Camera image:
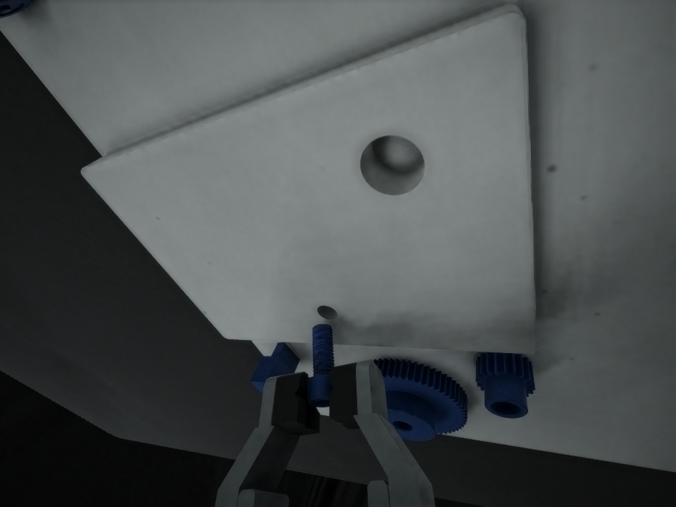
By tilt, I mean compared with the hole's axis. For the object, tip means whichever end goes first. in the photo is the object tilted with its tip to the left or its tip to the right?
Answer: left
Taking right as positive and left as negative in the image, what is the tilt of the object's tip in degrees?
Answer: -23.2°
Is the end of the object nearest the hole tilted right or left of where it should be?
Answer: left
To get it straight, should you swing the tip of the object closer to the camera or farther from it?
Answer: farther
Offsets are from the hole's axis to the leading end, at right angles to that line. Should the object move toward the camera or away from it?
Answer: toward
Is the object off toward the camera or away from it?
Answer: away
